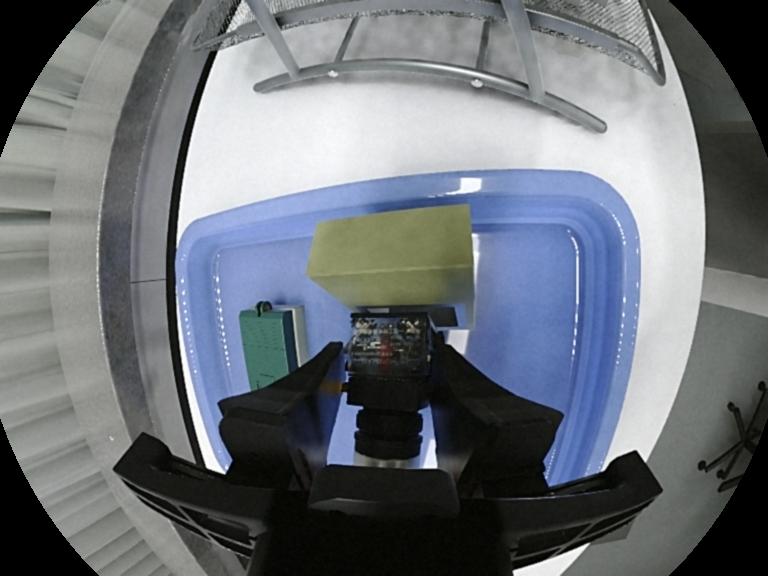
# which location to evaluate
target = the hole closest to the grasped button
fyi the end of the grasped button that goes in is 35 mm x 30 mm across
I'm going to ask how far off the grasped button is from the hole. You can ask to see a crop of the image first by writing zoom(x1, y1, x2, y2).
zoom(250, 220, 510, 480)
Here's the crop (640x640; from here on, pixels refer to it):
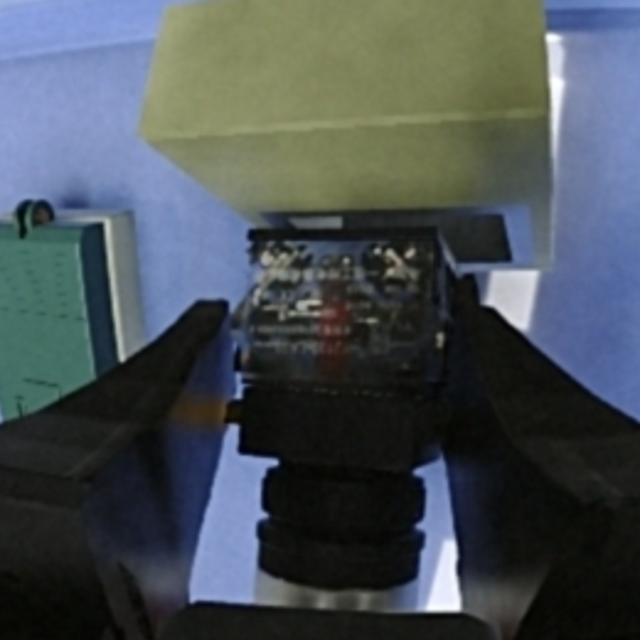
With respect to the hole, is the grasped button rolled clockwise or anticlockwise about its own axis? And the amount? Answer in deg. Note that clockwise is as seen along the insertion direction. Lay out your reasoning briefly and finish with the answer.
Across its leading end, its midline runs from (278, 248) to (449, 248)
Matched to the hole, that would run from (278, 249) to (449, 247)
So it's rolled about 1° clockwise
=> clockwise, 1°
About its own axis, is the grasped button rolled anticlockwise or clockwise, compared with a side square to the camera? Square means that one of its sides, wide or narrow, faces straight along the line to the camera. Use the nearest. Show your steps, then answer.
Across its leading end, its midline runs from (278, 248) to (449, 248)
Square to the camera, that would run from (272, 243) to (449, 253)
So it's rolled about 15° anticlockwise
=> anticlockwise
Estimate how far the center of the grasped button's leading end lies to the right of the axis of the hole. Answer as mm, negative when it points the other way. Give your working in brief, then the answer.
Leading end at (361, 248), hole at (409, 242)
Gap along the axis ≈ 1.7 mm
Pushed straight in, it lands at (361, 240)
Its miss has a component of 47.8 px to the left
Scale that way ≈ 5.34 px/mm
Offset = 47.8 / 5.34 = 9.0 mm
=> -9.0
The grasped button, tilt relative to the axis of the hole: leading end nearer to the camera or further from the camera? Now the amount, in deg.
nearer, 1°
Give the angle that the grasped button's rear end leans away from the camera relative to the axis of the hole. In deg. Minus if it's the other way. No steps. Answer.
1
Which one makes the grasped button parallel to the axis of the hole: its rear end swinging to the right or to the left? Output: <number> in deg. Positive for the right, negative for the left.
0
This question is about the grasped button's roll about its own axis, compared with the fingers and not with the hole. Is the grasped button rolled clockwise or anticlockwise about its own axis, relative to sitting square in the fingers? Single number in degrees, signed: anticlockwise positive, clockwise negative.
15
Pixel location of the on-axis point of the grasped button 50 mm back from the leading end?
(342, 519)
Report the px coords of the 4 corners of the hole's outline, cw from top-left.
(285, 218), (503, 213), (513, 262), (339, 264)
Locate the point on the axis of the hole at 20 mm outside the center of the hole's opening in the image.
(403, 349)
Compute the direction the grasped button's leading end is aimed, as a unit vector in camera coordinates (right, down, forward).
[0.07, -0.94, 0.35]
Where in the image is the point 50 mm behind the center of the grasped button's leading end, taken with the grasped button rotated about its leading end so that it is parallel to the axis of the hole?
(340, 520)
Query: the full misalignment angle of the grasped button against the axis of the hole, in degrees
1°
